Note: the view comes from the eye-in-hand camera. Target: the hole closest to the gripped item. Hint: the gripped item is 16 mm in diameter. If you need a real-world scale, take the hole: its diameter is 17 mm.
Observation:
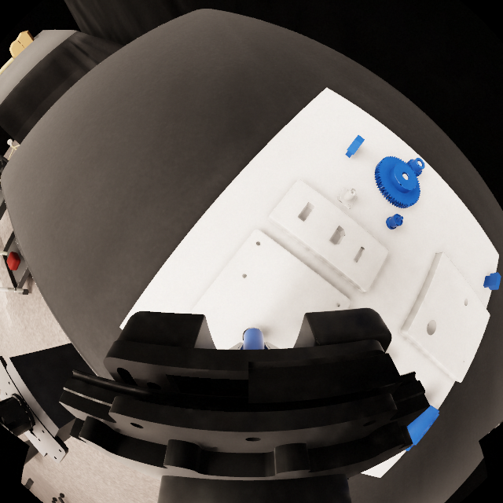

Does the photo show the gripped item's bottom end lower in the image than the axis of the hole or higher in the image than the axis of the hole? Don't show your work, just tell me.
Higher
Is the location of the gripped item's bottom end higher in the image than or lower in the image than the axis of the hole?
Higher
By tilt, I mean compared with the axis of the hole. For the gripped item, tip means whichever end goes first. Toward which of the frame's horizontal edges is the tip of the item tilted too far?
Toward the top edge
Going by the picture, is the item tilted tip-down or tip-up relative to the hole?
tip-up
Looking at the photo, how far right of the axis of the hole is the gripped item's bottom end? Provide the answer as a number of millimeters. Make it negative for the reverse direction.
+0.6
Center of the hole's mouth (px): (252, 336)
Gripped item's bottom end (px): (253, 336)
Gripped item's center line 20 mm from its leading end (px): (253, 348)
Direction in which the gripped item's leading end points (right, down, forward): [0.00, -0.10, 0.99]
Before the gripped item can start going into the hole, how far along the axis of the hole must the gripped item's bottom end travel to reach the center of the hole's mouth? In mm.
Can't tell exactly from nearly end-on: about 0 to 18 mm. A look from the side would help.
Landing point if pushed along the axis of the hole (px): (253, 335)
